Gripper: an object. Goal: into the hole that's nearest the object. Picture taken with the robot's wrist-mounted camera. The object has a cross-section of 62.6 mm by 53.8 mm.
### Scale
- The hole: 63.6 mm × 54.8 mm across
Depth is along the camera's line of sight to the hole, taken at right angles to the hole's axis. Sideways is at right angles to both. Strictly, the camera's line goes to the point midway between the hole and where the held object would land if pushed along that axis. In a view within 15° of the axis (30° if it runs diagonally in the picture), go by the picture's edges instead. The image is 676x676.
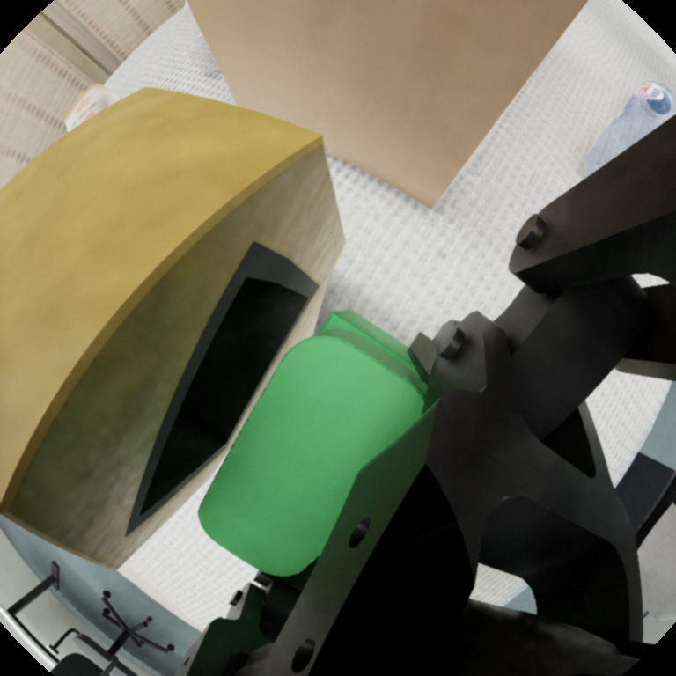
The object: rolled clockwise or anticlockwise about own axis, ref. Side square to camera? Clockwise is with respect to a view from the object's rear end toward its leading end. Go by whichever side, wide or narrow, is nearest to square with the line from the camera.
anticlockwise
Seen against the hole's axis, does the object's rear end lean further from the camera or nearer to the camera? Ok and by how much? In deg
nearer, 0.6°
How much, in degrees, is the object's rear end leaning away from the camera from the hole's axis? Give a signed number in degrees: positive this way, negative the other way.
-0.6
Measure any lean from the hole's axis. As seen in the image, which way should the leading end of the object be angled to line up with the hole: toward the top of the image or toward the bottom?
bottom
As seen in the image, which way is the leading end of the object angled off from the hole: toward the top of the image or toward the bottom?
top
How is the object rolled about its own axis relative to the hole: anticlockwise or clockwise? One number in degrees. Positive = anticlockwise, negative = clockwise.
+4.8
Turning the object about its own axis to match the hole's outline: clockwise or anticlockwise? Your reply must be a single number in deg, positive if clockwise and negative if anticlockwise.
+4.8
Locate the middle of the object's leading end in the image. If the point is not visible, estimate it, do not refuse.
(275, 405)
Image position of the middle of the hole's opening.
(230, 393)
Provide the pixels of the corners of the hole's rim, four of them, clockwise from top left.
(250, 270), (308, 297), (226, 443), (138, 519)
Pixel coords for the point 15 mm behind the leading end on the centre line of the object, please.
(320, 435)
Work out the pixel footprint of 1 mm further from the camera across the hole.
0.9
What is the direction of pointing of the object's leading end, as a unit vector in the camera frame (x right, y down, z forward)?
[-0.84, -0.55, 0.06]
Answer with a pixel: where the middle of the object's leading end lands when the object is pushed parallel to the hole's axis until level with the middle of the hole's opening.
(241, 382)
